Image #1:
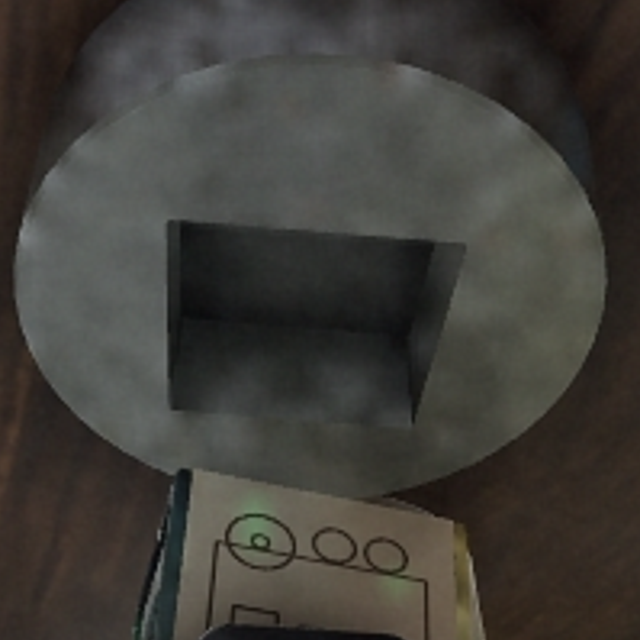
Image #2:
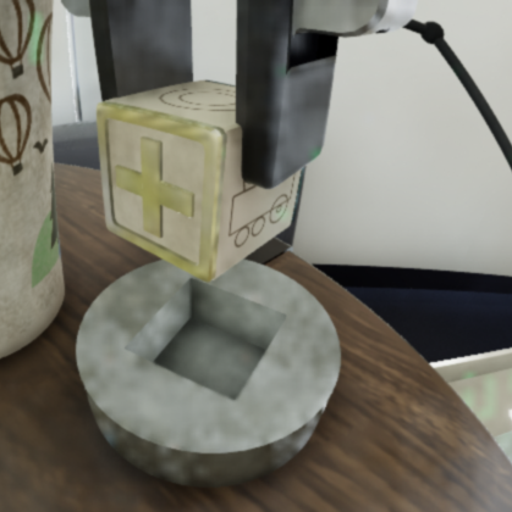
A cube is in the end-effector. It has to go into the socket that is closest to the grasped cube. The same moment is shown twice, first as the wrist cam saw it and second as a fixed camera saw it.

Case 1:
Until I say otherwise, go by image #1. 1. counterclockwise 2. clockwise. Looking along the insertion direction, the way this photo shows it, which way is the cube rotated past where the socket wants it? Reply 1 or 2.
2
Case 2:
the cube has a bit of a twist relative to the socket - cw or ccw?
cw
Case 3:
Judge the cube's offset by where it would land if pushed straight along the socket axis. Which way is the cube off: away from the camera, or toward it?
away
